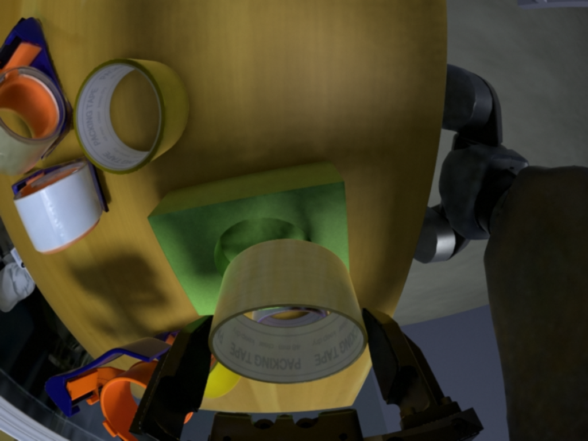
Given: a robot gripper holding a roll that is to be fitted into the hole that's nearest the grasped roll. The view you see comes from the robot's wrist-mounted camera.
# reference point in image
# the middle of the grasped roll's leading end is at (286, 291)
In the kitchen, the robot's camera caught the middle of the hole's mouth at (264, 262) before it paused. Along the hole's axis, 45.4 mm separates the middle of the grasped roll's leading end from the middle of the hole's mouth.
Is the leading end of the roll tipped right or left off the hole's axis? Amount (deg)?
1.1° right
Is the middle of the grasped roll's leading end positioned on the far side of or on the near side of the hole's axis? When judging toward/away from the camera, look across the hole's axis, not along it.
Near side
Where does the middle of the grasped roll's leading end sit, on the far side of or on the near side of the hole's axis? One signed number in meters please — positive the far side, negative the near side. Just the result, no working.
-0.0138
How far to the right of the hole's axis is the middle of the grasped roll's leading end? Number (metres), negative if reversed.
0.0152
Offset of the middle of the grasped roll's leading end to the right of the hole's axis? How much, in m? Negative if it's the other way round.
0.0152
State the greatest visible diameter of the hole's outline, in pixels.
102
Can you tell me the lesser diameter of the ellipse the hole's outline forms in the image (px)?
79
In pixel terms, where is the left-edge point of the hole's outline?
(214, 261)
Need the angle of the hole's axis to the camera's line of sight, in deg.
39.5
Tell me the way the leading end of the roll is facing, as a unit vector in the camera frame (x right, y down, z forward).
[-0.04, -0.50, 0.87]
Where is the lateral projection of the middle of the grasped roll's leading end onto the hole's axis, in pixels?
(262, 305)
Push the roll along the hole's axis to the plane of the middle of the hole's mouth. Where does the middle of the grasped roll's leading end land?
(284, 248)
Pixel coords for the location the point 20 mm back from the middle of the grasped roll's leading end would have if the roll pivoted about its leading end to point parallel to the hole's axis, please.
(288, 316)
